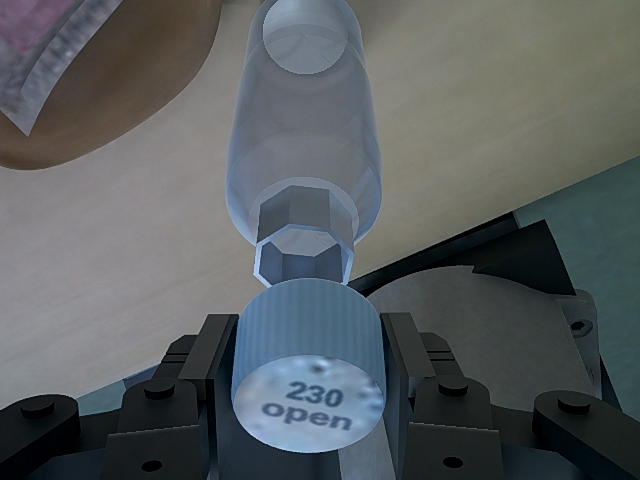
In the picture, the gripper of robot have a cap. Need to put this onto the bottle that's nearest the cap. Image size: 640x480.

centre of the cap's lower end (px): (309,331)
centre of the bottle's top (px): (303,264)
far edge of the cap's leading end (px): (309,380)
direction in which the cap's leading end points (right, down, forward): [0.00, -0.60, 0.80]
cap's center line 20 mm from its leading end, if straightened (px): (309,400)
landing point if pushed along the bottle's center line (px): (309,250)
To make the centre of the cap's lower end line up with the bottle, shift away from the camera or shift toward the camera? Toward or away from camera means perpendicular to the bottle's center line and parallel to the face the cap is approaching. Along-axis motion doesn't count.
away
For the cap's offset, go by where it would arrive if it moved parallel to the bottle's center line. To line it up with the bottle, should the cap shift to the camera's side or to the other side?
the other side
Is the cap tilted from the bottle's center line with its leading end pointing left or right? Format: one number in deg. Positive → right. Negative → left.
0.6
